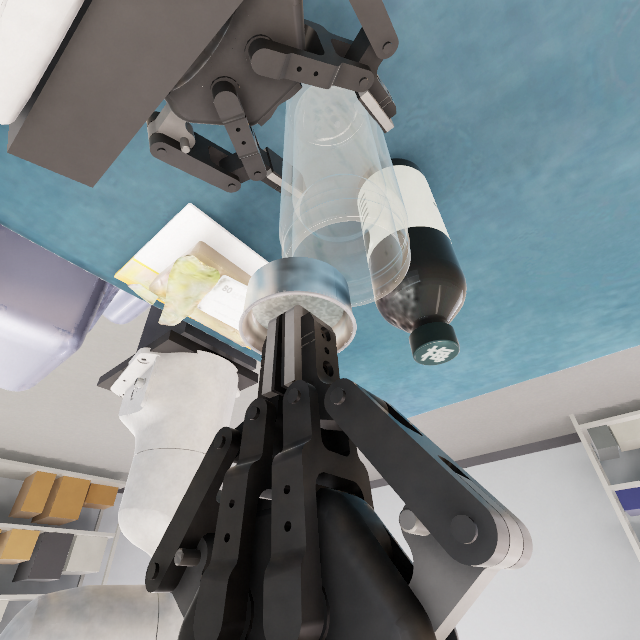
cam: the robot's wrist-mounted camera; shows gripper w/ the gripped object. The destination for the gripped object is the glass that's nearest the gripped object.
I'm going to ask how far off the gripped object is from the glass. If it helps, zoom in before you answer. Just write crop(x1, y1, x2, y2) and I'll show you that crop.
crop(190, 70, 520, 400)
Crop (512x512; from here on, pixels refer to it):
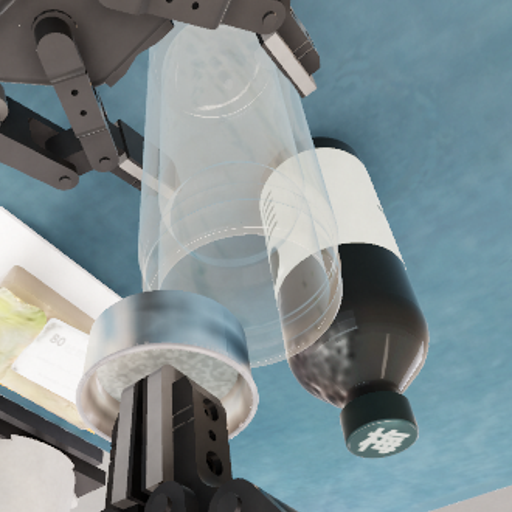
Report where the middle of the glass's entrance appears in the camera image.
(243, 307)
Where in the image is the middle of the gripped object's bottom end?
(168, 348)
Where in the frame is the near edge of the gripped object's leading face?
(159, 289)
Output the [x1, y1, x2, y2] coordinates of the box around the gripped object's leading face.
[88, 289, 246, 395]
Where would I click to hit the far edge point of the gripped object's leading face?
(174, 395)
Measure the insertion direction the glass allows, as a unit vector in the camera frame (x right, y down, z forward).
[-0.04, -0.79, 0.61]
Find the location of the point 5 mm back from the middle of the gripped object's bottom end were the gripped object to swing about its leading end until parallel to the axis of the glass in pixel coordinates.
(168, 360)
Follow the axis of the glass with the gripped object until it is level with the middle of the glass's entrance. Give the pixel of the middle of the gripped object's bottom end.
(168, 317)
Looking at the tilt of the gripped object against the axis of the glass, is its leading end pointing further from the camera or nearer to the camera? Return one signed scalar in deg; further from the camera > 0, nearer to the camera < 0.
0
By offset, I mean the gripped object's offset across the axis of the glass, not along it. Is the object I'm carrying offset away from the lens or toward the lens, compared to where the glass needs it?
It's offset away from the lens.
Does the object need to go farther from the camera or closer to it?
Closer to the camera, by 2.5 mm.
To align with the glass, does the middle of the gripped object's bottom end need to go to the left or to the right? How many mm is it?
right, 23.9 mm
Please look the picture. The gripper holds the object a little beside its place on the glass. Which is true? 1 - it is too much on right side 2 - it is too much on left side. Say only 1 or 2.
2
